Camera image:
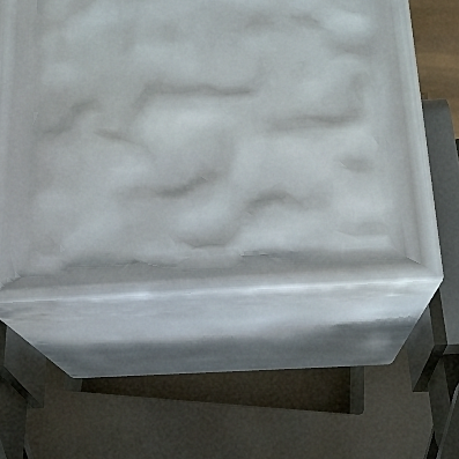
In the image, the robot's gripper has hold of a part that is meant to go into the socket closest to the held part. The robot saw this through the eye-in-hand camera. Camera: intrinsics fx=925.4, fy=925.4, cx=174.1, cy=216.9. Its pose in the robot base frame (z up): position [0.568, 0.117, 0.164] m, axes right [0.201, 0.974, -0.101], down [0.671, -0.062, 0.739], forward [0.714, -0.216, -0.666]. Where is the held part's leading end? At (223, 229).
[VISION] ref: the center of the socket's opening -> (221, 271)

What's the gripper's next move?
Tilt the part's back end 4 degrees to the right and 7 degrees further from the camera, pivoting on its leading end. Turn it 6 degrees clockwise, as seen from its back end. Then guide it straight in.

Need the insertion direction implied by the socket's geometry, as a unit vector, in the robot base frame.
[0.94, -0.18, -0.28]

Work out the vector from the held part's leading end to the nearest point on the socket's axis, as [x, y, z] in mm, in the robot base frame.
[0.1, -0.1, 0.4]

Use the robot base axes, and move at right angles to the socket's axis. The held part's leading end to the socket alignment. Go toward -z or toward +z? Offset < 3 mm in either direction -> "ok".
ok

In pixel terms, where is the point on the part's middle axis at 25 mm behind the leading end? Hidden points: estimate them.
(213, 178)

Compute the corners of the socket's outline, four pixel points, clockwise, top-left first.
(98, 147), (364, 164), (363, 415), (62, 390)

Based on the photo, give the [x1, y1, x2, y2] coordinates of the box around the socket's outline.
[62, 147, 364, 415]

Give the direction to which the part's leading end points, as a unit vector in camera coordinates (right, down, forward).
[0.11, 0.32, 0.94]

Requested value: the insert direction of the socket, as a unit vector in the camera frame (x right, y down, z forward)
[0.04, 0.44, 0.90]

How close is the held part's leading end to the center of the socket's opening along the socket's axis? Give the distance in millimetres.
18 mm

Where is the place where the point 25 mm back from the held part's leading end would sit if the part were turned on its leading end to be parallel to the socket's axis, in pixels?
(224, 159)

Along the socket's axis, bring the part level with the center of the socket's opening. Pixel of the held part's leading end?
(222, 269)
